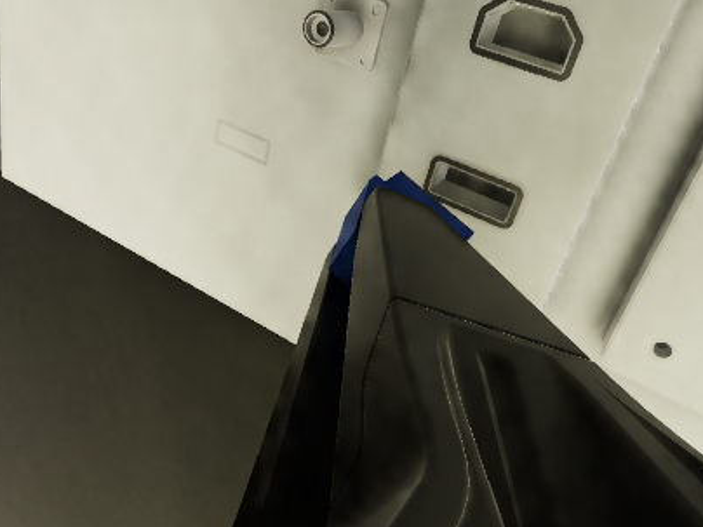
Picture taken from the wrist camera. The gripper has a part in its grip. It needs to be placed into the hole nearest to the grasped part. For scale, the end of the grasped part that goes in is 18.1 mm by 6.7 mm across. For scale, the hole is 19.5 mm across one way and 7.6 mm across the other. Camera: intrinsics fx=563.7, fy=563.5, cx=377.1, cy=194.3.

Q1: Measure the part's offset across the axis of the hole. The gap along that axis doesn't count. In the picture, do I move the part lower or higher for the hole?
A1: Move it lower in the picture.

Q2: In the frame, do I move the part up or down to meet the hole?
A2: down

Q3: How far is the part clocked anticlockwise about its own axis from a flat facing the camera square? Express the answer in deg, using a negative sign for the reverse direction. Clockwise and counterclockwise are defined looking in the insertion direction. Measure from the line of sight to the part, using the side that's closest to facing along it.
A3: 8.6

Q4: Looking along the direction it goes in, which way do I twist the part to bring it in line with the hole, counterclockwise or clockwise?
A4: Twist it 18.4° counterclockwise.

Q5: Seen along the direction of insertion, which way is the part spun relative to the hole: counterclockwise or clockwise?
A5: It's spun clockwise.

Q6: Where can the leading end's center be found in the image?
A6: (427, 213)

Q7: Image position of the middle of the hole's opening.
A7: (471, 191)

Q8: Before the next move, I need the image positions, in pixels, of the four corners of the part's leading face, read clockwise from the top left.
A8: (400, 170), (475, 232), (454, 255), (383, 194)

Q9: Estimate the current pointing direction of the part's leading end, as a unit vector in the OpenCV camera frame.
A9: [0.46, -0.32, 0.83]

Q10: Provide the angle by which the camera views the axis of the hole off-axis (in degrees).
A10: 22.8

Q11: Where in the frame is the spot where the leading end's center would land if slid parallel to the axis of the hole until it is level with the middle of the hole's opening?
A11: (471, 177)

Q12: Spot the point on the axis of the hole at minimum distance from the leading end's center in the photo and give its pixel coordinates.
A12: (427, 230)

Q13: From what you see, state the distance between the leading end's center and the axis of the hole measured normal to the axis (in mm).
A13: 3.5
